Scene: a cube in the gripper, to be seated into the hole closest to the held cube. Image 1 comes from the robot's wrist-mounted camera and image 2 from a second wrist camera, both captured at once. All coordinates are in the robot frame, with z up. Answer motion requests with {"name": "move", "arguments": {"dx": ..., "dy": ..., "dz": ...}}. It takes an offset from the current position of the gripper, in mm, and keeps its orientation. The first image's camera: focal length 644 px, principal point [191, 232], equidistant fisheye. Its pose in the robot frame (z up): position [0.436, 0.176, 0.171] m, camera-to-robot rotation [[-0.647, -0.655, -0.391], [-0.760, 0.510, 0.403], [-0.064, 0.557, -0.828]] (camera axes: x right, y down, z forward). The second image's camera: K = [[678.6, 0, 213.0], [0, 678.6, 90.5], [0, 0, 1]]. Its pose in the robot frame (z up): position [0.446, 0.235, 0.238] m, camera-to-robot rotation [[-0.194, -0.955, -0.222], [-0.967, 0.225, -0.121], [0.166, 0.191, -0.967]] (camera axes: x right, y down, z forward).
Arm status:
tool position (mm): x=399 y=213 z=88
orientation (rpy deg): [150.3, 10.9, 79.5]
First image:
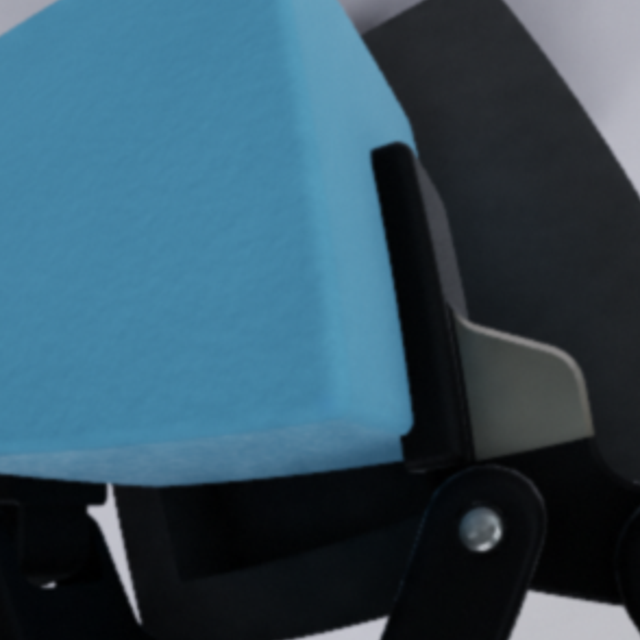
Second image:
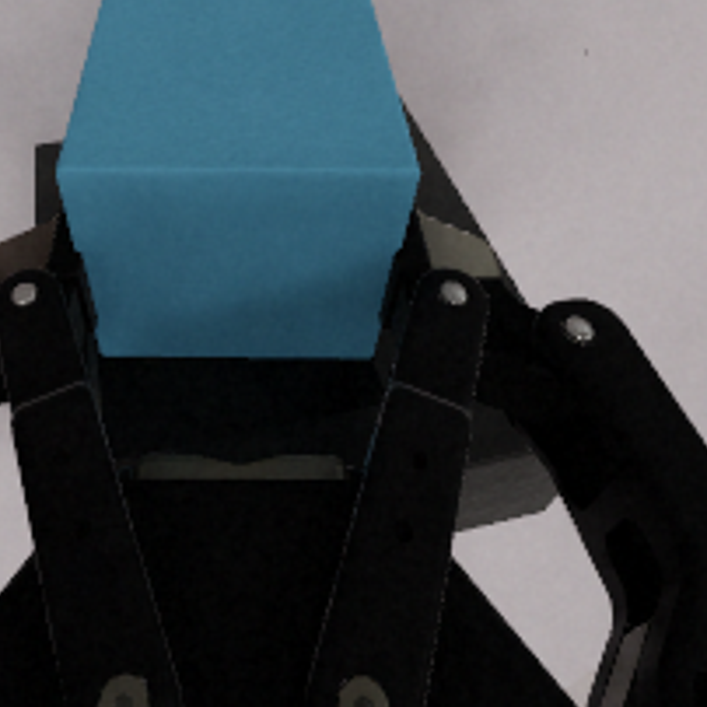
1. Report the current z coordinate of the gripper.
88
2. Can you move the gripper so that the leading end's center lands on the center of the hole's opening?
{"name": "move", "arguments": {"dx": -9, "dy": 8, "dz": 7}}
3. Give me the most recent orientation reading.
[150.3, 10.9, 79.5]
